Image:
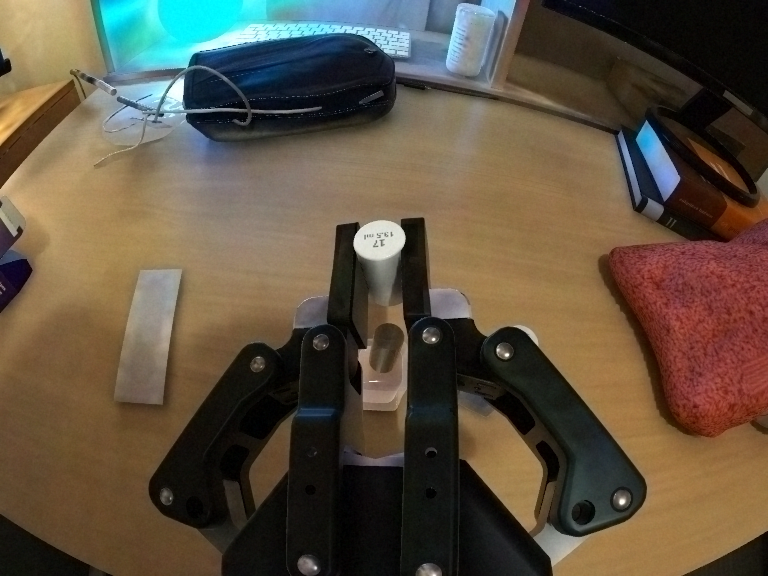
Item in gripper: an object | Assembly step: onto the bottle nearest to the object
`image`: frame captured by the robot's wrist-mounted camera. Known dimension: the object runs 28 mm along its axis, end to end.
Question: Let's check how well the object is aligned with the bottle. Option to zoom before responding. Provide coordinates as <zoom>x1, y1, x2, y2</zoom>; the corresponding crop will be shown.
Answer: <zoom>300, 220, 460, 380</zoom>
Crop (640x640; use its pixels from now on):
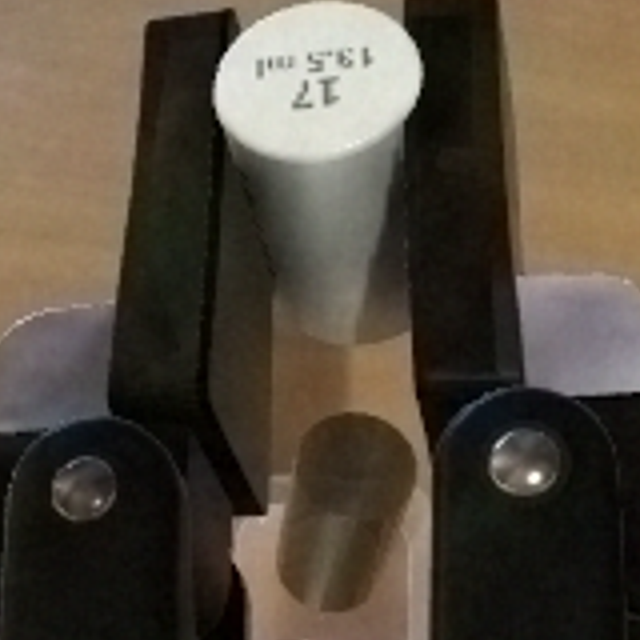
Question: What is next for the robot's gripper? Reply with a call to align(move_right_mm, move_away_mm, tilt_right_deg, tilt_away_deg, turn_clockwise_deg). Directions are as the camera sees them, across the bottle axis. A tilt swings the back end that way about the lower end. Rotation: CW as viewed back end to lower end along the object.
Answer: align(4.2, -5.9, 14, 5, 0)
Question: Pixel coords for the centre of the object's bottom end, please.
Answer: [361, 267]
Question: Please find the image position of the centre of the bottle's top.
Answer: [356, 466]
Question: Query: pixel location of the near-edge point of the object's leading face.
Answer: [342, 346]
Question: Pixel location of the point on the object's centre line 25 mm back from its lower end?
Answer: [320, 94]
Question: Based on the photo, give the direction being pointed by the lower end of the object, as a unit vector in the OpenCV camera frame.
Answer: [0.14, 0.55, 0.82]
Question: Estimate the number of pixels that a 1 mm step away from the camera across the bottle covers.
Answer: 8.3
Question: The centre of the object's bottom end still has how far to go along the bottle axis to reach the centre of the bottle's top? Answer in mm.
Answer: 27 mm
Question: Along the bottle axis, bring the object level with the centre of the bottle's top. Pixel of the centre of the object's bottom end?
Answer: [329, 410]
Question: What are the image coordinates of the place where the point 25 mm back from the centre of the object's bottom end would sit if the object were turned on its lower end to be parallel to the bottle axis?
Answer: [400, 86]
